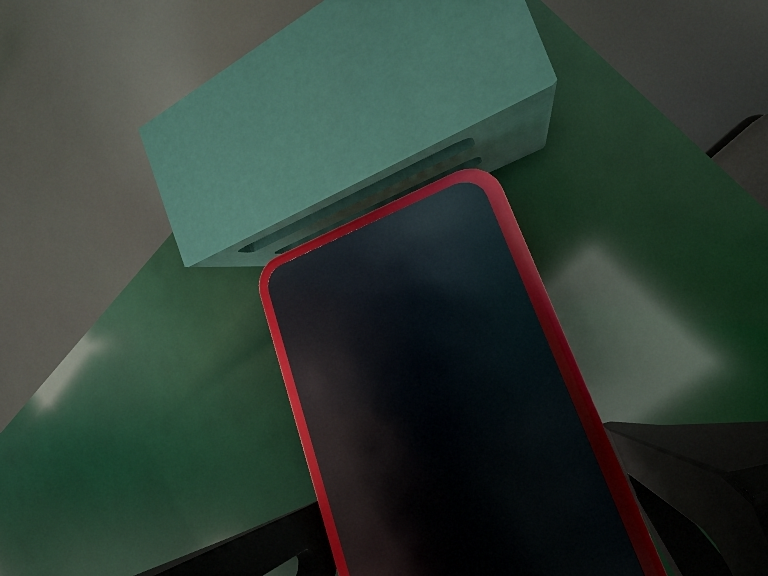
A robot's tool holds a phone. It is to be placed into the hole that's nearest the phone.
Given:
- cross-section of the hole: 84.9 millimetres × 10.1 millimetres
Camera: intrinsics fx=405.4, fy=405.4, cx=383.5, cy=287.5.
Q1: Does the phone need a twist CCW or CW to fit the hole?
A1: It needs a 2° twist CCW.
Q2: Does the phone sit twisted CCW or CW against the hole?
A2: It sits twisted 2° CW.
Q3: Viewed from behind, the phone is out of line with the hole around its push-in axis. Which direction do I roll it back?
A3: Counterclockwise
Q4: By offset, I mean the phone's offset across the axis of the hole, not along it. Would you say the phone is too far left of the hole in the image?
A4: No
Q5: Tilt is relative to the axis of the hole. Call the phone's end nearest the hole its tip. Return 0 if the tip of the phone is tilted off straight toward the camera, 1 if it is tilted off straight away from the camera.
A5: 1
